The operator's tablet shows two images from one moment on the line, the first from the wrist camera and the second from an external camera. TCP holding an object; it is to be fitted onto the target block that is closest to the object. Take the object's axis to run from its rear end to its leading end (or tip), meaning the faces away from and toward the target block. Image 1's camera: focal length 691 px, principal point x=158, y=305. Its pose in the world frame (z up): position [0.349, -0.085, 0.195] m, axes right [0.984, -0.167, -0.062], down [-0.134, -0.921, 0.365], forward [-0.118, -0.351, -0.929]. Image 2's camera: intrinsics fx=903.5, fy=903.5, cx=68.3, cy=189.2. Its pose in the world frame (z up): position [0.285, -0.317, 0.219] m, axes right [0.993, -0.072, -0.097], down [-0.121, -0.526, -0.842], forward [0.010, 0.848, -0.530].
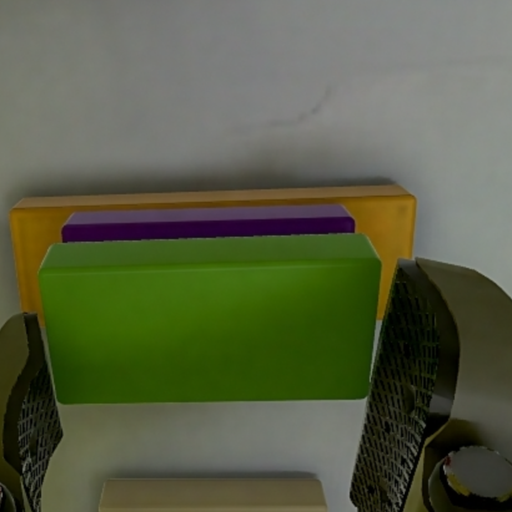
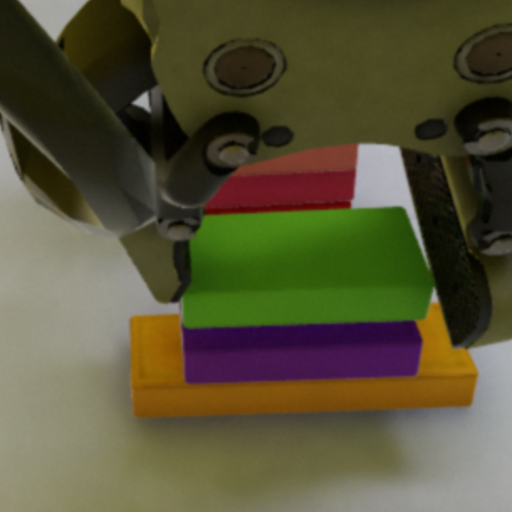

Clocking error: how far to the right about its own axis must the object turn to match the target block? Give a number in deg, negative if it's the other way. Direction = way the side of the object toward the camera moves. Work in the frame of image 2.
0
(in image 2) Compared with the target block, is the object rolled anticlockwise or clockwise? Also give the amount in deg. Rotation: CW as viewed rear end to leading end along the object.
0 deg
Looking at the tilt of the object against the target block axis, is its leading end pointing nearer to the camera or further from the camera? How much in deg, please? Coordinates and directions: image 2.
further, 7 deg
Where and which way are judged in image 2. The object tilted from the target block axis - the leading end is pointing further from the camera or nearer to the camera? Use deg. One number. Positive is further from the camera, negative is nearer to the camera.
7
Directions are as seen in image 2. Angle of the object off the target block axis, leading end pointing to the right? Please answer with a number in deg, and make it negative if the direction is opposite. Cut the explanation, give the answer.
-2
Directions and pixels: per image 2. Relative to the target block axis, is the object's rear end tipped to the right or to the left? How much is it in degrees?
right, 2 deg
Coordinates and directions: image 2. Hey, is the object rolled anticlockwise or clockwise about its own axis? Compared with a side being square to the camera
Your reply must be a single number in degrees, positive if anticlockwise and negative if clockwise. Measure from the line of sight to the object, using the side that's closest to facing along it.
12
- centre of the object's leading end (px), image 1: x=207, y=305
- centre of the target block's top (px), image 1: x=207, y=290
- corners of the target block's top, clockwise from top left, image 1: x=57, y=224, x=358, y=216, x=350, y=353, x=71, y=356
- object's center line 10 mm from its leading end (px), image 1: x=208, y=330
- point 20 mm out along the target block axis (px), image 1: x=207, y=328
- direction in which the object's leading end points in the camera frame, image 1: [0.05, -0.47, 0.88]
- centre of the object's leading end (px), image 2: x=294, y=283
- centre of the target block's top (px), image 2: x=293, y=307
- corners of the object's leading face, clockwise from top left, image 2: x=176, y=249, x=398, y=240, x=428, y=322, x=182, y=330
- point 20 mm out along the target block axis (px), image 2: x=296, y=246
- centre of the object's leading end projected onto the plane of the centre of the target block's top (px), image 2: x=293, y=308
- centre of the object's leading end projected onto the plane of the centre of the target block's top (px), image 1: x=207, y=291
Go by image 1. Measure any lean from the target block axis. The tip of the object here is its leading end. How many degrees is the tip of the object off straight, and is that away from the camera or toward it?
7°, toward the camera
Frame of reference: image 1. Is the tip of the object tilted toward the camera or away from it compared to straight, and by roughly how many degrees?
Toward the camera, 7°
